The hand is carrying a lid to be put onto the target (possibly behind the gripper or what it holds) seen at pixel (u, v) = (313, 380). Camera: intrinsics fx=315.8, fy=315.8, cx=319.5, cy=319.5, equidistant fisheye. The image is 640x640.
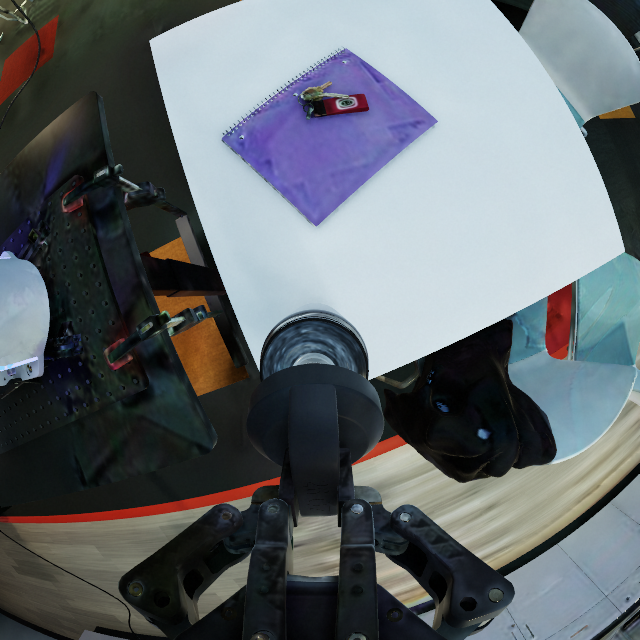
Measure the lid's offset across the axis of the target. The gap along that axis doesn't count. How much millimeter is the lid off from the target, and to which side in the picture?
1.1 mm to the right

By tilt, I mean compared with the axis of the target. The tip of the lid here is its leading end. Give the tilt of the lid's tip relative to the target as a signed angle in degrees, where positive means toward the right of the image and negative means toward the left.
-2°

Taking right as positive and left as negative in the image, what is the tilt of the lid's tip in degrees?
-2°

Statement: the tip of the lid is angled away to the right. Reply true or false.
false

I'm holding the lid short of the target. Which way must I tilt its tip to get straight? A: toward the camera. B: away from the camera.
B

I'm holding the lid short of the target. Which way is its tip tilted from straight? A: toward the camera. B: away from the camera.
A

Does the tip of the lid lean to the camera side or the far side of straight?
It leans to the camera side, by 27°.

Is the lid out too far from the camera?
Yes

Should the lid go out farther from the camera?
No

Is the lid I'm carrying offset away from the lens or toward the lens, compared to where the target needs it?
It's offset away from the lens.
